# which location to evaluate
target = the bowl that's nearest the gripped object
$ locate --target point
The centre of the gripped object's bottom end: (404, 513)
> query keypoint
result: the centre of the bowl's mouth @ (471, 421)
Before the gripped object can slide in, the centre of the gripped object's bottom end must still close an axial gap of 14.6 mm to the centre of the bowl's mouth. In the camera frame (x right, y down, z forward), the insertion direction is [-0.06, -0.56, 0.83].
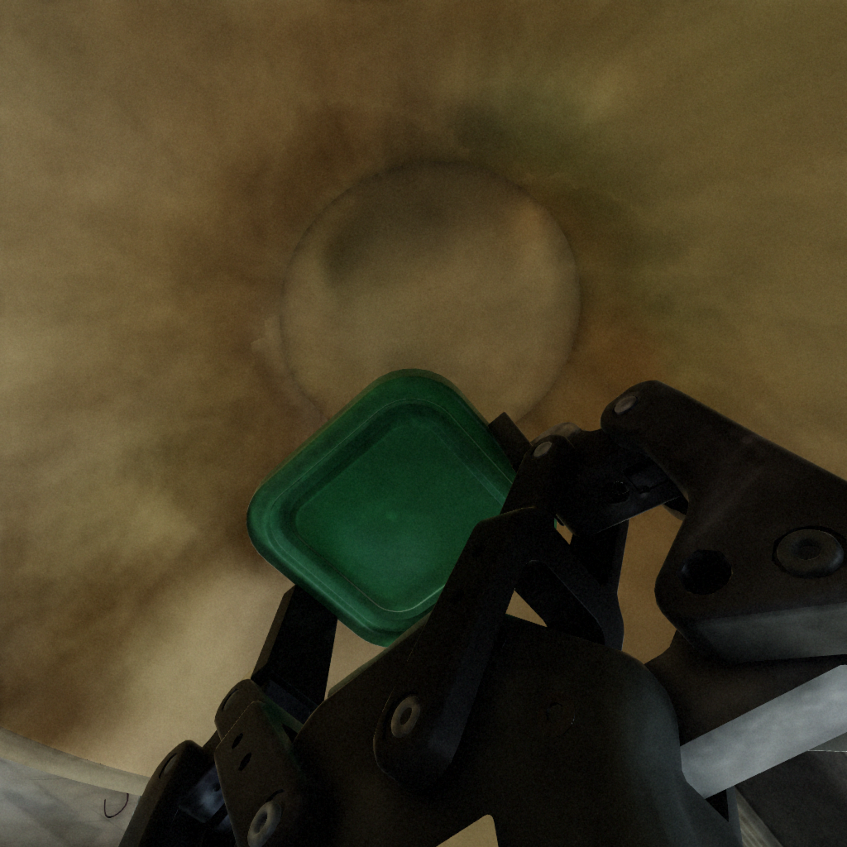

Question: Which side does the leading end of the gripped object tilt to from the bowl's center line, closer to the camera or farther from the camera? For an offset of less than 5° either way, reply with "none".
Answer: Farther
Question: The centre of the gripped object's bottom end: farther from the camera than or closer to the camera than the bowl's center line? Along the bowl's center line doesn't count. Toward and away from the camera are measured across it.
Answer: Farther
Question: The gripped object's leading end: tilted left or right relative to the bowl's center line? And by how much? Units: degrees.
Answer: Left, 1°
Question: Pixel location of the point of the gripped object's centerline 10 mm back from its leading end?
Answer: (404, 530)
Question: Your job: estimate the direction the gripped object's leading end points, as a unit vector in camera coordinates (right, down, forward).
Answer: [-0.04, -0.34, 0.94]
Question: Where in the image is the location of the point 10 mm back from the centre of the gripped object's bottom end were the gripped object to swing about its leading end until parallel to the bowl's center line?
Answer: (404, 536)
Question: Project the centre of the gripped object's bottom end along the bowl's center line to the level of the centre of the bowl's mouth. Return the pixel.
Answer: (403, 485)
